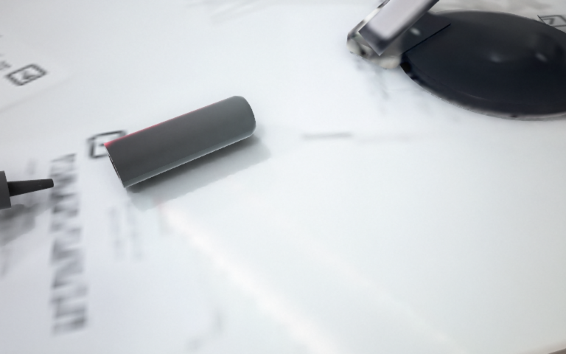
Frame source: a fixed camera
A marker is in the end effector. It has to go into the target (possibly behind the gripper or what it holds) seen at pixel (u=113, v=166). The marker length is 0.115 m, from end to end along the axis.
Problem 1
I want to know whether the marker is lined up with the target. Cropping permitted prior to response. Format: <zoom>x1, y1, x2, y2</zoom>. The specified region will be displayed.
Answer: <zoom>0, 110, 180, 290</zoom>
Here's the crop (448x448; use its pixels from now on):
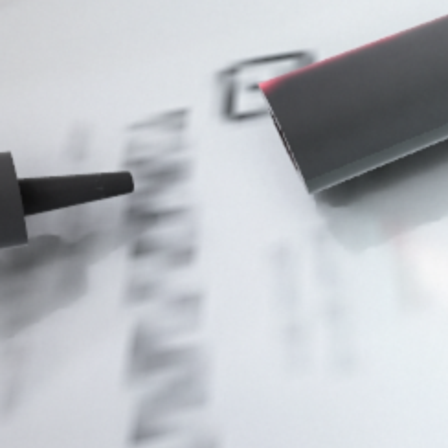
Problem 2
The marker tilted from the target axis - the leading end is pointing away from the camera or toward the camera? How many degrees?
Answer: away, 12°
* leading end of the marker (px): [132, 181]
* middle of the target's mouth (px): [283, 139]
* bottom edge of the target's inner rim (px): [298, 172]
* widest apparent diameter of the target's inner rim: 72 px
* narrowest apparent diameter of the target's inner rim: 3 px
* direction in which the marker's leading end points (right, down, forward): [0.80, -0.15, 0.58]
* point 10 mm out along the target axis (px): [203, 171]
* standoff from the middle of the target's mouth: 18.4 mm
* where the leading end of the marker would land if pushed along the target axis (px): [274, 126]
